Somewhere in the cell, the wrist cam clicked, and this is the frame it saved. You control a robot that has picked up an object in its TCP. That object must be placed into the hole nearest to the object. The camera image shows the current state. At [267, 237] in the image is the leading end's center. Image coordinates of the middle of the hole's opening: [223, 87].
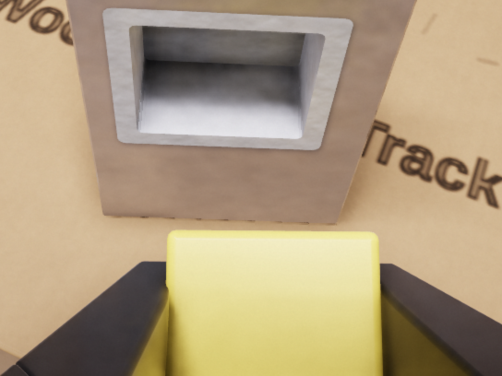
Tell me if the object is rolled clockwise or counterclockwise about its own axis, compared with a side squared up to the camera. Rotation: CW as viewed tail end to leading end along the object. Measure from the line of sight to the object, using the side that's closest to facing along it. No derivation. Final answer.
Clockwise
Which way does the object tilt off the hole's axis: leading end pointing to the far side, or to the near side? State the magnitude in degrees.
Near side, 22 degrees
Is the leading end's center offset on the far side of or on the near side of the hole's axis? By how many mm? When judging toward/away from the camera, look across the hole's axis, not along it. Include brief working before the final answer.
Leading end at [267, 237], hole at [223, 87]
Gap along the axis ≈ 24.7 mm
Pushed straight in, it lands at [265, 88]
Its miss has a component of 0.7 px to the far side
Scale that way ≈ 3.89 px/mm
Offset = 0.7 / 3.89 = 0.2 mm
Answer: Far side, 0.2 mm
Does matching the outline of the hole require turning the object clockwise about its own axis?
Yes
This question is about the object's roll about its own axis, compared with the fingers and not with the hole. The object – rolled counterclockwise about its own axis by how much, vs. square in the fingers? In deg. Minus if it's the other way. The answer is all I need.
2
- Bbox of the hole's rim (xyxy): [128, 25, 326, 139]
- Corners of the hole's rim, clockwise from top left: [128, 25], [326, 33], [302, 139], [137, 132]
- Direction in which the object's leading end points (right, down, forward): [0.01, -0.98, 0.22]
